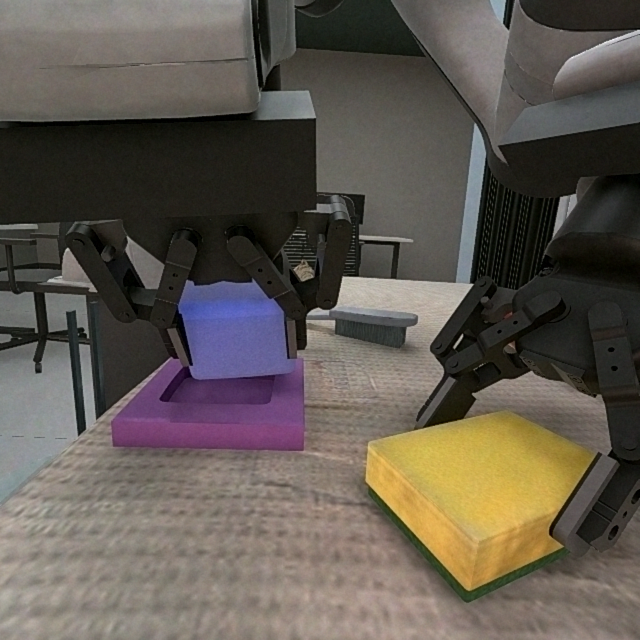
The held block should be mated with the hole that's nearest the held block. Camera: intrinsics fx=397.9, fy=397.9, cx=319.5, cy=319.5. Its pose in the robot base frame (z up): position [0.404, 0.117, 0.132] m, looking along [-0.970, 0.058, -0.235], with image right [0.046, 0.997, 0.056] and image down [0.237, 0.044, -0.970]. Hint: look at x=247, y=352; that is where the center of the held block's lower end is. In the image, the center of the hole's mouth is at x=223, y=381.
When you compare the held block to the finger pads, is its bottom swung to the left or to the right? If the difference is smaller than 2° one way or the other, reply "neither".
neither
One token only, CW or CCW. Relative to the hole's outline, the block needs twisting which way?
CW
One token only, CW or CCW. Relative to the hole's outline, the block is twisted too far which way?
CCW
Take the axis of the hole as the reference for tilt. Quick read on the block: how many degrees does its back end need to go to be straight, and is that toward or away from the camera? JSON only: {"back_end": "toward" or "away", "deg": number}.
{"back_end": "away", "deg": 11}
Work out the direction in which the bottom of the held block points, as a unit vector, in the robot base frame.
[-0.20, 0.09, -0.98]
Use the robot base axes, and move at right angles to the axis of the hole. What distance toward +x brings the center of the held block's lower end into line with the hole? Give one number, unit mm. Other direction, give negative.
12.7
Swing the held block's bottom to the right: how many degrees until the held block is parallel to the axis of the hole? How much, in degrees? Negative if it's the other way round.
-7
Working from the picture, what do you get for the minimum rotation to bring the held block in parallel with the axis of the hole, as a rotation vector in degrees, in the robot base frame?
[-5, -11, 0]
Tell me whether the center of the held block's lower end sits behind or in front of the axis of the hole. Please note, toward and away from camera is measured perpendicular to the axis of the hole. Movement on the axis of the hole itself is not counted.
Behind
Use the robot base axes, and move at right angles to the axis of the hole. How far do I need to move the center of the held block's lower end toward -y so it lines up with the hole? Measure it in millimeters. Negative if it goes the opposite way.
15.5
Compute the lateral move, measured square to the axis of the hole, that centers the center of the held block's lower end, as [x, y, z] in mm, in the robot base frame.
[12.7, -15.5, 0.0]
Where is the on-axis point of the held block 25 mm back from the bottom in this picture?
x=243, y=322
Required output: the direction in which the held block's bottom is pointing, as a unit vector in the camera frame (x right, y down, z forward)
[0.03, 0.90, 0.43]
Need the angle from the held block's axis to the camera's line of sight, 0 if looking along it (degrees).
61
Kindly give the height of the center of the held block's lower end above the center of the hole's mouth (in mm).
18.4
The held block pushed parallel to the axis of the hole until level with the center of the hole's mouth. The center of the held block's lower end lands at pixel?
x=247, y=375
